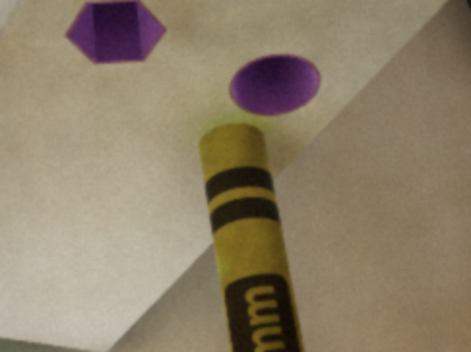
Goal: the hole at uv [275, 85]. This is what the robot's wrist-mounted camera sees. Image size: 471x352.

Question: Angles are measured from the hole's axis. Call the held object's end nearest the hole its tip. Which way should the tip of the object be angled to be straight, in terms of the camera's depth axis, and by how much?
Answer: Away from the camera, 7°
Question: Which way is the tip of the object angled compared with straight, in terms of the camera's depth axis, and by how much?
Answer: Toward the camera, 7°
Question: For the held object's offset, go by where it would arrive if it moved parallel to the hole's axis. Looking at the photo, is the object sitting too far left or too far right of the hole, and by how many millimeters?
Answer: Too far left, 6.2 mm
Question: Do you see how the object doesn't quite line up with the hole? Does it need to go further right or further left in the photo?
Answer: It needs to go further right.
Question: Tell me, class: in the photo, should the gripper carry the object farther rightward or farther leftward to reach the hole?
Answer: It should carry it farther rightward.
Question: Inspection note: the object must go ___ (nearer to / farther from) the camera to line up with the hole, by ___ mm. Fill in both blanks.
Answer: Nearer to, 7.4 mm
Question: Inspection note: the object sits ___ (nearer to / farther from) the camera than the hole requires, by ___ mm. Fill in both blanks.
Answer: Farther from, 7.4 mm
